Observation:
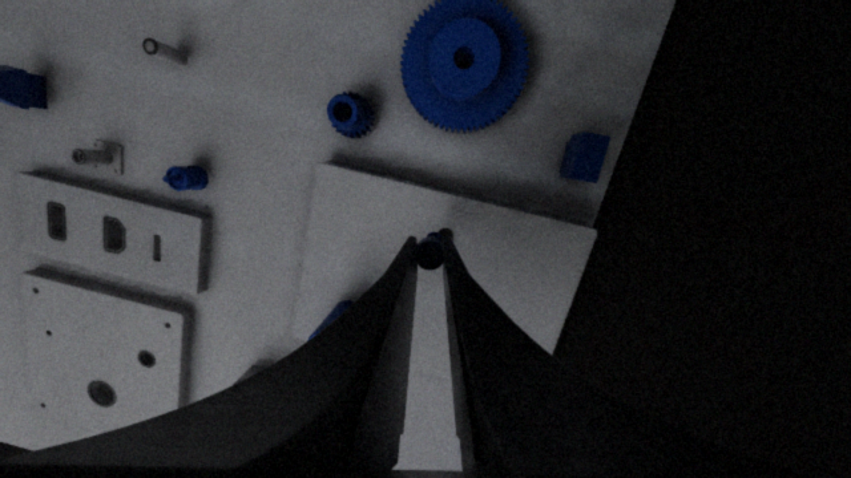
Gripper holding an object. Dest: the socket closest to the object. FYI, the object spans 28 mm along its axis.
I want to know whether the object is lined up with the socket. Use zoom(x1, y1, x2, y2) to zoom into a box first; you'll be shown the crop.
zoom(390, 160, 530, 300)
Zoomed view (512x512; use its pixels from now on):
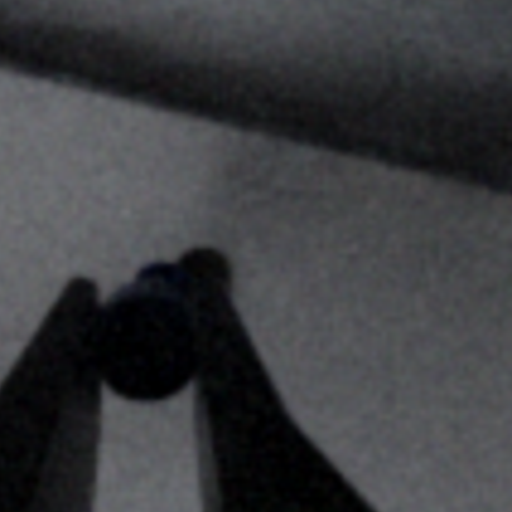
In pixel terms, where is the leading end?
[161, 289]
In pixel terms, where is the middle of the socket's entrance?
[202, 278]
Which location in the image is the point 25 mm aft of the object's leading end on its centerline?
[147, 341]
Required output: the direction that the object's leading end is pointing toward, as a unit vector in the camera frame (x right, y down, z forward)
[0.09, -0.23, 0.97]
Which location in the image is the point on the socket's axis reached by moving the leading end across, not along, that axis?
[199, 300]
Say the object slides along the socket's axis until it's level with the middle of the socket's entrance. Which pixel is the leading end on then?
[167, 268]
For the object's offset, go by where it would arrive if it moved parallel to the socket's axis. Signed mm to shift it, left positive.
-5.2 mm
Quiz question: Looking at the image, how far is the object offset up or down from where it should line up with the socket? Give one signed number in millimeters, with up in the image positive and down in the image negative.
+1.4 mm
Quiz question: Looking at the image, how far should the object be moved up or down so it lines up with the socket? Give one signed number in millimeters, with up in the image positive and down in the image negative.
-1.4 mm
